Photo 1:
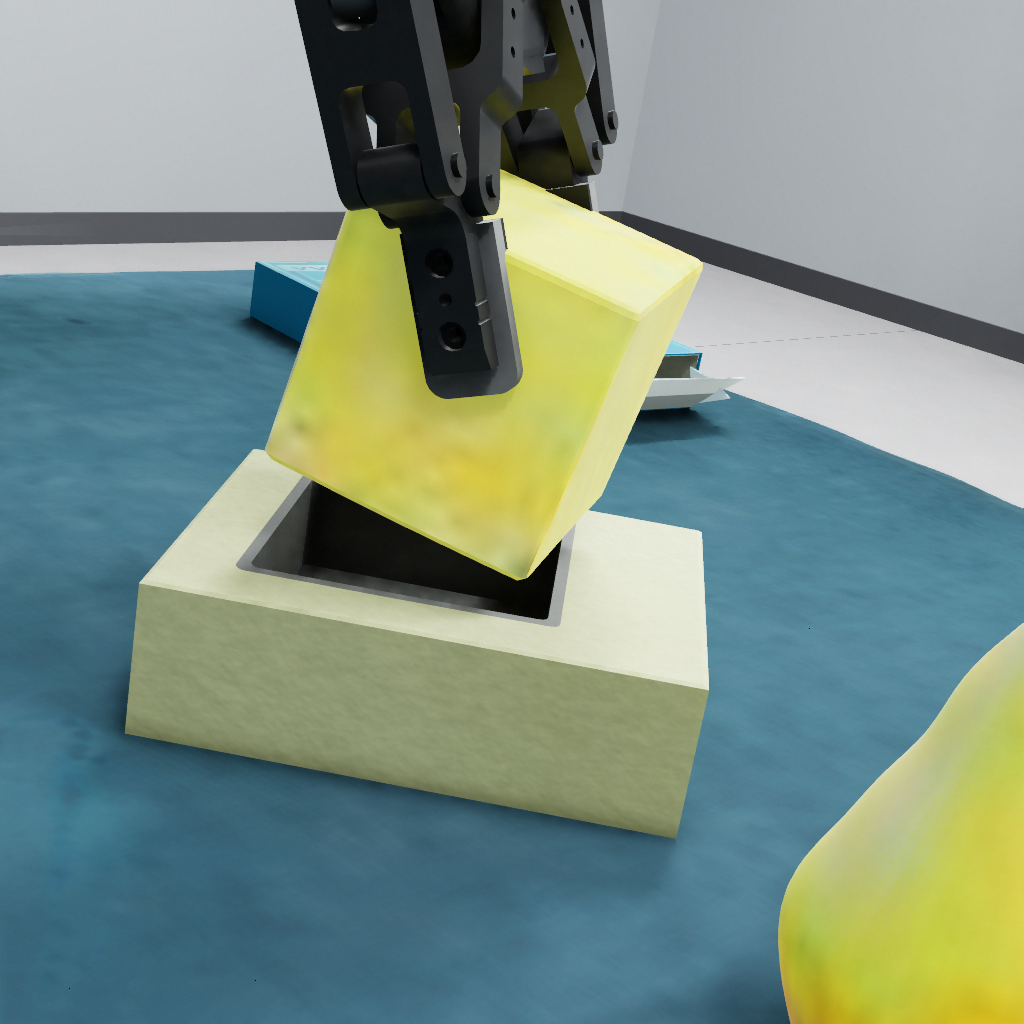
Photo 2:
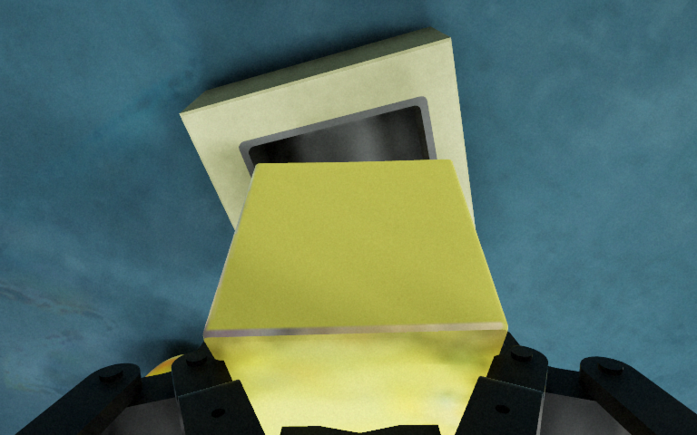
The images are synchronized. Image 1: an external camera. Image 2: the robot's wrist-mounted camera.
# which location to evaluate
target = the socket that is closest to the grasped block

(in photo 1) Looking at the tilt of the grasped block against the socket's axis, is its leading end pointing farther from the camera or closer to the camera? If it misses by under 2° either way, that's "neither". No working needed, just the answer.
farther

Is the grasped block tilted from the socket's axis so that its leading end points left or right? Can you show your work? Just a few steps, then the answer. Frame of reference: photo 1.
Leading end at (440, 480)
50 mm back along its center line: (508, 302)
If it were straight, that would be at (470, 287)
The difference has a component of 38.8 px right
At about 4.12 px/mm, that's 38.8 / 4.12 = 9.4 mm
Its back end leans asin(9.4 / 50) = 11° that way, so its leading end points left
=> left

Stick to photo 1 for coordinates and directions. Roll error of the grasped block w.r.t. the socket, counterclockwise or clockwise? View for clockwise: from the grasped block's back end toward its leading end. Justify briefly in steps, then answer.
Across its leading end, its midline runs from (322, 422) to (563, 539)
Matched to the socket, that would run from (312, 431) to (568, 529)
So it's rolled about 13° clockwise
=> clockwise
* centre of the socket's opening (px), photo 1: (419, 542)
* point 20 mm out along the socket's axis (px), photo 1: (430, 469)
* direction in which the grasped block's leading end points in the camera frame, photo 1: [-0.34, 0.85, 0.39]
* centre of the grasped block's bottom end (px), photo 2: (354, 228)
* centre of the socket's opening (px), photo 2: (353, 201)
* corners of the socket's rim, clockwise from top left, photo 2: (246, 148), (419, 102), (445, 247), (300, 280)
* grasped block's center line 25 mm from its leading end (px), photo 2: (356, 275)
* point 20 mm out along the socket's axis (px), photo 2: (355, 224)
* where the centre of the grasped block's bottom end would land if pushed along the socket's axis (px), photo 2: (353, 207)
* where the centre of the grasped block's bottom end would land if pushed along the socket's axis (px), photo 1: (430, 545)

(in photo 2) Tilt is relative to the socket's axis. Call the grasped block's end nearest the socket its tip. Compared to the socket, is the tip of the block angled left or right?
Right.
